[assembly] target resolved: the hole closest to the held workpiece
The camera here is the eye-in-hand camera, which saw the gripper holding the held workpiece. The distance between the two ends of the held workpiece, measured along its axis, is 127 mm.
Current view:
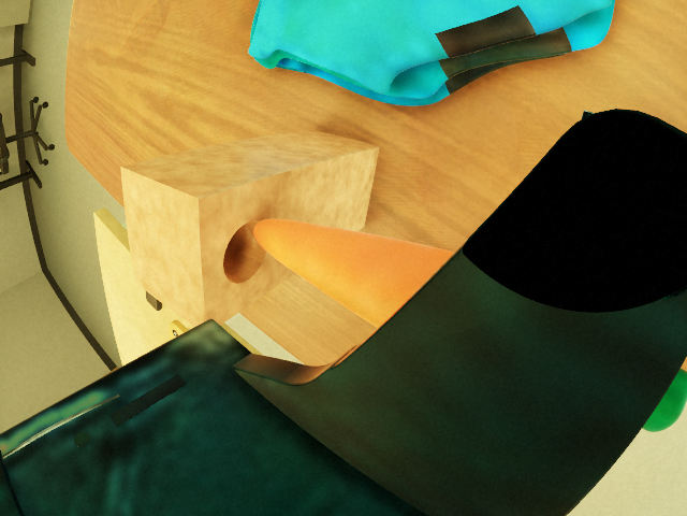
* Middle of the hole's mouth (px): [247, 252]
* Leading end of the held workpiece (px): [256, 228]
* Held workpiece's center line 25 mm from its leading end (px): [333, 260]
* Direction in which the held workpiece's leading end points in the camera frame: [-0.88, -0.36, 0.31]
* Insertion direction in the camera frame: [-0.86, -0.35, 0.36]
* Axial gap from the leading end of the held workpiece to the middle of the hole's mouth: 0.0 mm
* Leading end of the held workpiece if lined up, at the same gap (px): [247, 253]
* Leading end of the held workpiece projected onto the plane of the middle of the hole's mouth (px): [256, 228]
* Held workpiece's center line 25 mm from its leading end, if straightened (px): [331, 259]
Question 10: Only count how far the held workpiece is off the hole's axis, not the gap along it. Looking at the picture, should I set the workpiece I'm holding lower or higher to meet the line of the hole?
lower
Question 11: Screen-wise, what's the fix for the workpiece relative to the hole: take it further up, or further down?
Take it further down on the screen.
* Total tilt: 3°
